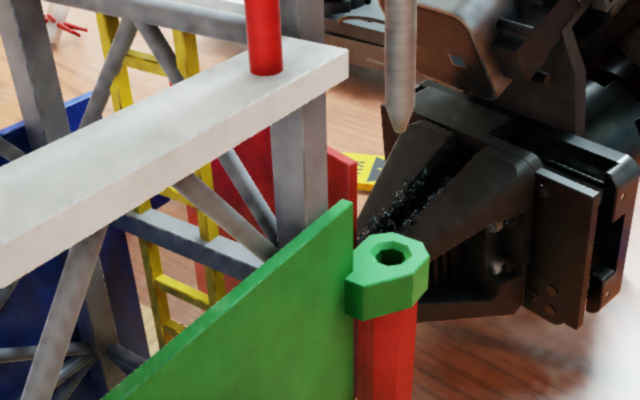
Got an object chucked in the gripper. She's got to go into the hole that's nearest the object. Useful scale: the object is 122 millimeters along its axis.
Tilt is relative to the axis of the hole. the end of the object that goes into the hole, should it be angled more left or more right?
left

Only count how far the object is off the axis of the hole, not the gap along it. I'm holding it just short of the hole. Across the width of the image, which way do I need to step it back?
To the left.

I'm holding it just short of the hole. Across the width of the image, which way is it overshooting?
To the right.

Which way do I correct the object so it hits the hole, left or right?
left

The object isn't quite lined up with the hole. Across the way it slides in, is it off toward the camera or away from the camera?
toward
